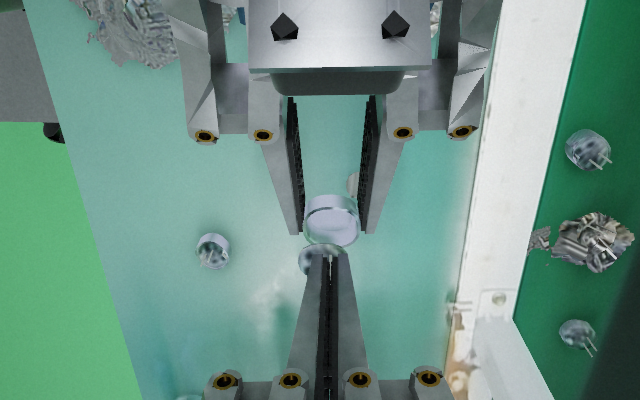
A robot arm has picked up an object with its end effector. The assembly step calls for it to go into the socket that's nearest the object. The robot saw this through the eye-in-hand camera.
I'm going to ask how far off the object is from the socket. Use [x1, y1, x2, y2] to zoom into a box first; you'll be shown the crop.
[240, 180, 380, 320]
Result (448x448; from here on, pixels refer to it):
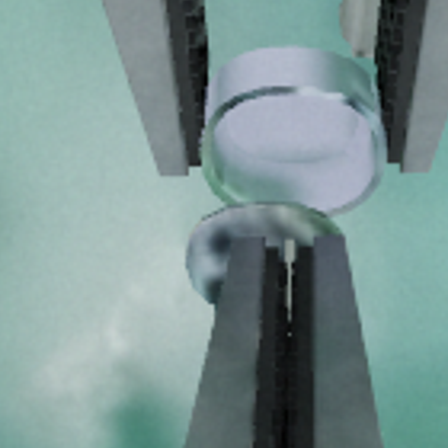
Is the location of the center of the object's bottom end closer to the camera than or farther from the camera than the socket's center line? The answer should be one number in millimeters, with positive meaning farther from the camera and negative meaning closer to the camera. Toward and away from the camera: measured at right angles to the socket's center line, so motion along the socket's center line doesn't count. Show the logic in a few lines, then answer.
Leading end at [266, 257], socket at [293, 154]
Gap along the axis ≈ 3.2 mm
Pushed straight in, it lands at [266, 244]
Its miss has a component of 90.1 px farther from the camera
Scale that way ≈ 5.7 px/mm
Offset = 90.1 / 5.7 = 15.8 mm
Answer: 15.8
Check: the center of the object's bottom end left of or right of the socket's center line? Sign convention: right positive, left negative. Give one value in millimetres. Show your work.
Leading end at [266, 257], socket at [293, 154]
Gap along the axis ≈ 3.2 mm
Pushed straight in, it lands at [266, 244]
Its miss has a component of 27.8 px left
Scale that way ≈ 6.8 px/mm
Offset = 27.8 / 6.8 = 4.1 mm
Answer: -4.1
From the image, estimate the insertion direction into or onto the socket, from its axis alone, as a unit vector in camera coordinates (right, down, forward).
[0.01, -0.47, 0.88]
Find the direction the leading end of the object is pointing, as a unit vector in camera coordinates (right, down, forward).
[0.03, -0.47, 0.88]
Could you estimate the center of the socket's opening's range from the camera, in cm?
20.9 cm
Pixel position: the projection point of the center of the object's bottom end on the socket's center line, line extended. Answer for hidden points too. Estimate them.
[294, 165]
